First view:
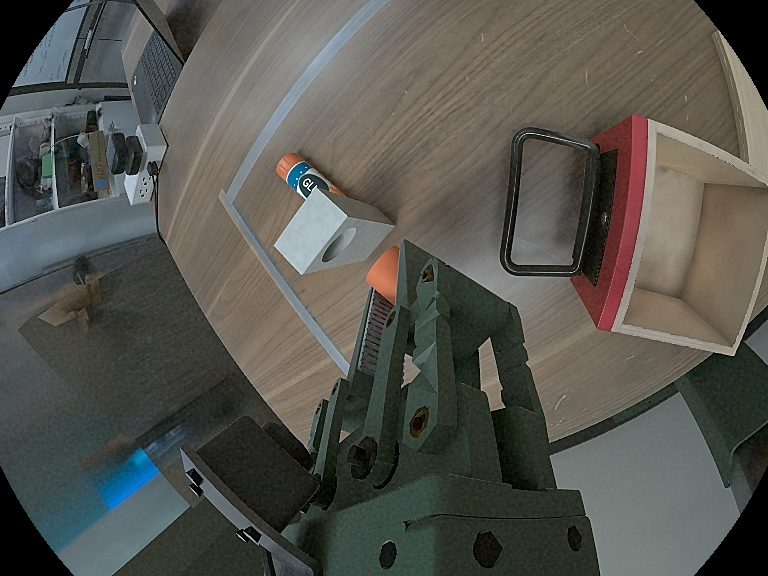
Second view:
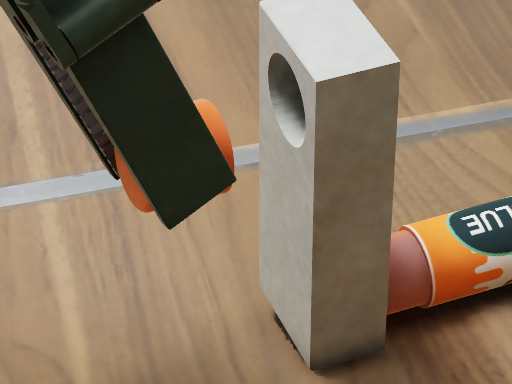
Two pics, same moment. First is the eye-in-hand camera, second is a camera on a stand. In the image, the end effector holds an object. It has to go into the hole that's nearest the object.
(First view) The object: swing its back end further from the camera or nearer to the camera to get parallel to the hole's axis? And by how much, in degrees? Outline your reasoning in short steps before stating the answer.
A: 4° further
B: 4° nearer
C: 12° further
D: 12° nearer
If it were straight, the object would be seen about 82° from end-on
It's seen about 78° from end-on
Its back end leans 82 - 78 = 4° nearer to the camera, so its leading end points further from the camera
Final answer: A
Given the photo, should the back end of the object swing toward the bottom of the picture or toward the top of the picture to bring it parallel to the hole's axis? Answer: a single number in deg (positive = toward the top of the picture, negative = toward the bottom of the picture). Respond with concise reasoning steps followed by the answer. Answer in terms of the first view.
Leading end at [381, 263]
10 mm back along its center line: [394, 274]
If it were straight, that would be at [393, 275]
The difference has a component of 0.9 px toward the top of the picture
At about 1.73 px/mm, that's 0.9 / 1.73 = 0.5 mm
Its back end leans asin(0.5 / 10) = 3° that way, so its leading end points toward the bottom of the picture
Final answer: -3
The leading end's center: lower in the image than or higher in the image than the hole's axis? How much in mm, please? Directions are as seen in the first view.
higher, 9.5 mm
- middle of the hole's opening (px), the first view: [339, 245]
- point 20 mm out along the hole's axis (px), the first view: [362, 268]
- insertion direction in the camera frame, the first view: [-0.72, -0.69, 0.08]
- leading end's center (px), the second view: [213, 145]
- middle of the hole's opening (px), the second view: [286, 100]
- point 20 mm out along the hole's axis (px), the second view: [222, 116]
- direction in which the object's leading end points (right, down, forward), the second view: [0.90, -0.24, 0.38]
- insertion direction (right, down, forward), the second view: [0.93, -0.24, 0.29]
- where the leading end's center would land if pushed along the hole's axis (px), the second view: [298, 124]
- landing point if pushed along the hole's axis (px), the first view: [350, 233]
